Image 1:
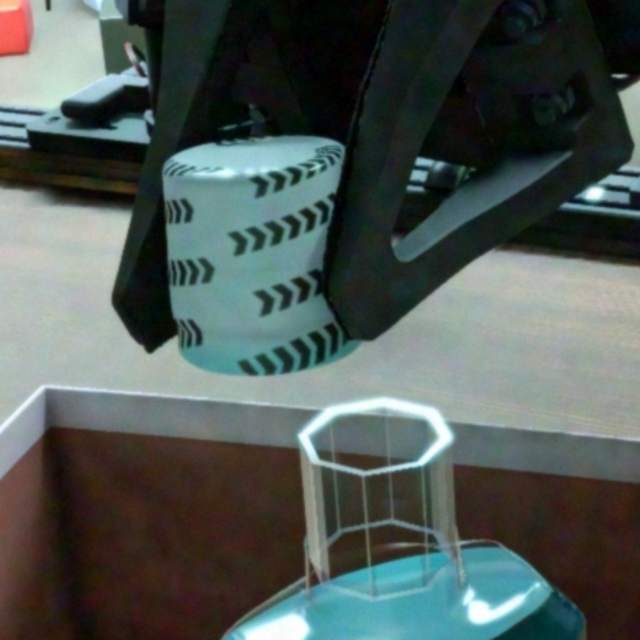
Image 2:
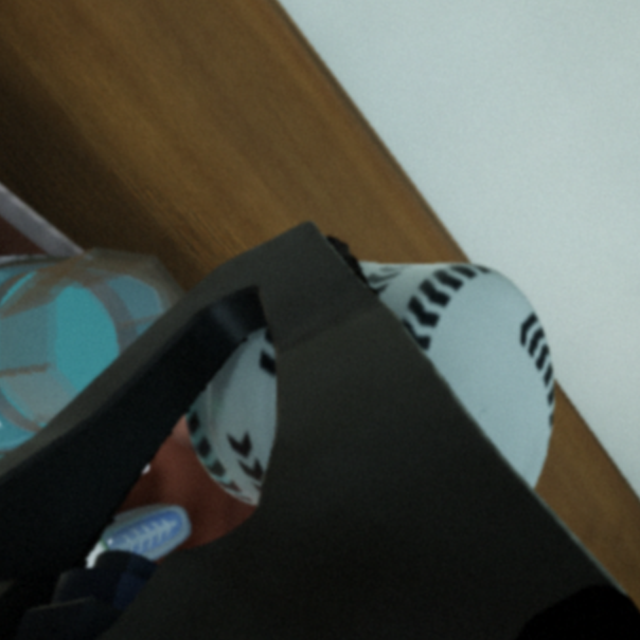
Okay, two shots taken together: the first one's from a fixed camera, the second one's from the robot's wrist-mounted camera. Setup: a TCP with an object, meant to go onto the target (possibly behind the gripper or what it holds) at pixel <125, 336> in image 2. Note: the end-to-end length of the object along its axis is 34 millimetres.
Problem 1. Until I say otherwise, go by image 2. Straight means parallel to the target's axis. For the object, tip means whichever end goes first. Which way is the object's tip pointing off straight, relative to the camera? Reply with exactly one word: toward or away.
away
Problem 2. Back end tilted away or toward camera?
toward
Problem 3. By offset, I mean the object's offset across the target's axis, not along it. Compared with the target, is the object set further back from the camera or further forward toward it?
Further back
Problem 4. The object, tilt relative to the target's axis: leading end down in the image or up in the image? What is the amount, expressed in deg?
8° up
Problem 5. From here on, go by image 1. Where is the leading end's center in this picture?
x=273, y=346
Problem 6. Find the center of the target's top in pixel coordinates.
x=374, y=436
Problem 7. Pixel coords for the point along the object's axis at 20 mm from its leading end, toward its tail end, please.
x=262, y=233
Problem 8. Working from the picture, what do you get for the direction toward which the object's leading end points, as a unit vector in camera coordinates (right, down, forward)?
[0.08, 0.95, 0.30]
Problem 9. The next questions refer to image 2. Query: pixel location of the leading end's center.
x=281, y=388
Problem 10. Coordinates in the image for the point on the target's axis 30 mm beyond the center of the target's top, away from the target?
x=251, y=310
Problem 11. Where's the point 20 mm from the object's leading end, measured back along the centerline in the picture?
x=388, y=401
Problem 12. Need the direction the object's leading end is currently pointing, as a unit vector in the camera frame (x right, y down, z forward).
[-0.72, 0.10, 0.69]
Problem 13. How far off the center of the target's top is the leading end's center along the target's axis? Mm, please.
16.5 mm
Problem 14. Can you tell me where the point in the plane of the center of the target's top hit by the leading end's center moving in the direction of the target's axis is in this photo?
x=213, y=393
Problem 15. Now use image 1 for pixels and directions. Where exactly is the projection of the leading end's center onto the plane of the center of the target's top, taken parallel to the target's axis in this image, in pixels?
x=281, y=430
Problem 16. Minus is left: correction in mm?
16.2 mm
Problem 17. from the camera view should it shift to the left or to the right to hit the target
to the right
